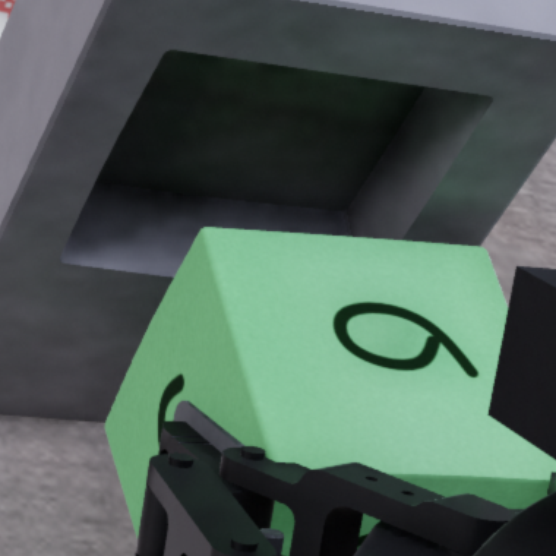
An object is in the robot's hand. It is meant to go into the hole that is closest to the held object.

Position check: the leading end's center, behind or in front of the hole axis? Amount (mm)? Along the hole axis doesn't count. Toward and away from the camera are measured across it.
behind, 39.4 mm

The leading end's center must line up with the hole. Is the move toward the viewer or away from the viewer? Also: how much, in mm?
toward, 39.4 mm

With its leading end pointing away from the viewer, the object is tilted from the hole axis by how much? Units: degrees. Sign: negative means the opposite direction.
4.2

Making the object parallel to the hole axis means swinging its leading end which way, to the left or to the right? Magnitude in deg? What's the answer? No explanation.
right, 5.3°

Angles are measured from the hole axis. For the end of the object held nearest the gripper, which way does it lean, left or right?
right

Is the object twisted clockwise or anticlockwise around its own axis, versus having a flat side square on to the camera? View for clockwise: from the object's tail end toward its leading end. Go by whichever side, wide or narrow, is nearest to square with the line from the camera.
clockwise

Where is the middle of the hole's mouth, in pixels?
(270, 182)

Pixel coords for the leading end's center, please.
(290, 335)

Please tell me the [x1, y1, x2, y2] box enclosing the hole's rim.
[53, 48, 496, 297]

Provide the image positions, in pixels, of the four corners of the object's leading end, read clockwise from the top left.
(195, 219), (486, 243), (373, 435), (98, 423)

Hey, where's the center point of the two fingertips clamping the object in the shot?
(326, 452)

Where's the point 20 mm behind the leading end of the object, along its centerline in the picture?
(311, 402)

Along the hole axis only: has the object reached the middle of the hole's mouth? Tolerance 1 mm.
no

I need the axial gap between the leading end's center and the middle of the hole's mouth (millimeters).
13.9 mm

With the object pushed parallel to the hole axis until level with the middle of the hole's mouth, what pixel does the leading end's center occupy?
(280, 285)

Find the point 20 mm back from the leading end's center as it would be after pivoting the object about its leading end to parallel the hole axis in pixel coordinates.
(304, 408)

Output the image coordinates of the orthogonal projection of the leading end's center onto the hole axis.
(280, 233)
